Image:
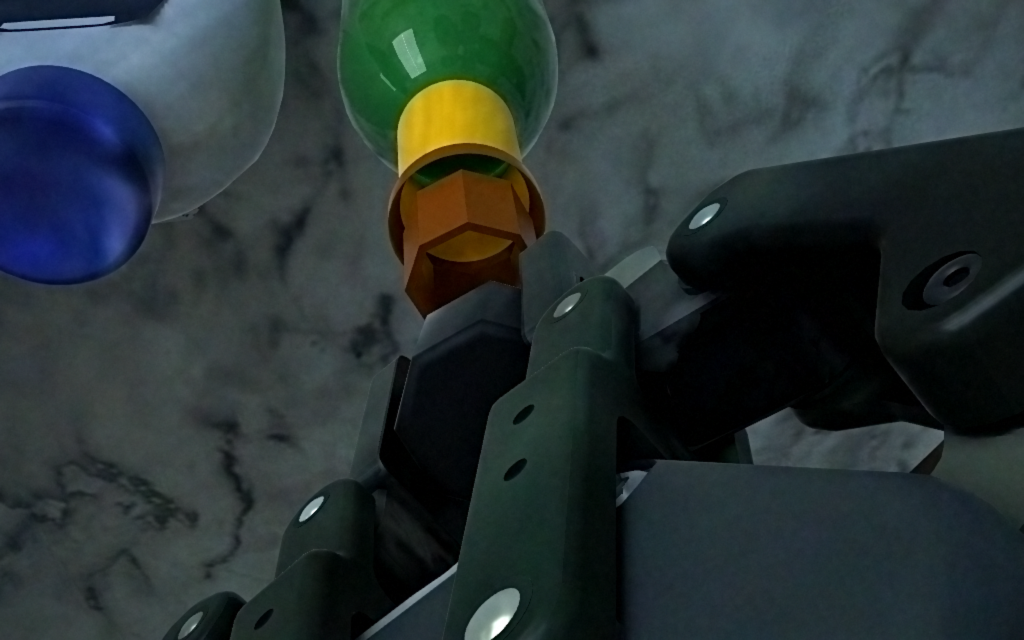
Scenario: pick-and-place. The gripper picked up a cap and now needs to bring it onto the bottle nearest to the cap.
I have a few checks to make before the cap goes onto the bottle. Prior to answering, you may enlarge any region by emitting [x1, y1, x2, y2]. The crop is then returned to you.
[290, 90, 630, 430]
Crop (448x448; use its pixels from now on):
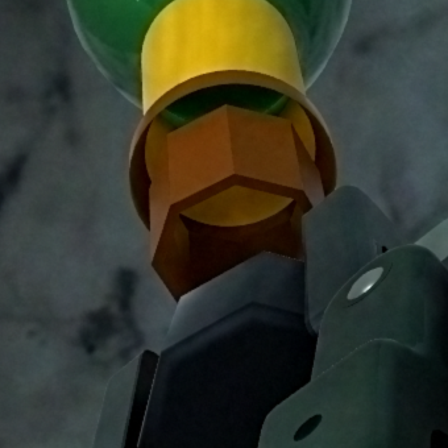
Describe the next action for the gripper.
Tilt the cap's back end 6 degrees right and 17 degrees away from the camera, pivoting on its leading end. Shift the cap 2.7 mm left and 3.4 mm toward the camera. Then guide it straight on.
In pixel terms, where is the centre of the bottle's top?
[243, 254]
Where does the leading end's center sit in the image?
[281, 363]
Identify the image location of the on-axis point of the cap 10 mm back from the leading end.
[277, 395]
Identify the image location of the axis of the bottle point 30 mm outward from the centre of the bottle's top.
[261, 407]
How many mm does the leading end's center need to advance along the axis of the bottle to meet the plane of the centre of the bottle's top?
18.3 mm
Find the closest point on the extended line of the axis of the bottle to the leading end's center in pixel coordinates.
[253, 341]
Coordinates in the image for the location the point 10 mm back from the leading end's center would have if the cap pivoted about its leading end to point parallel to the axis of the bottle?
[289, 418]
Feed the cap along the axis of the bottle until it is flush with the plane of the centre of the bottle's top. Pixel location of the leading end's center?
[268, 275]
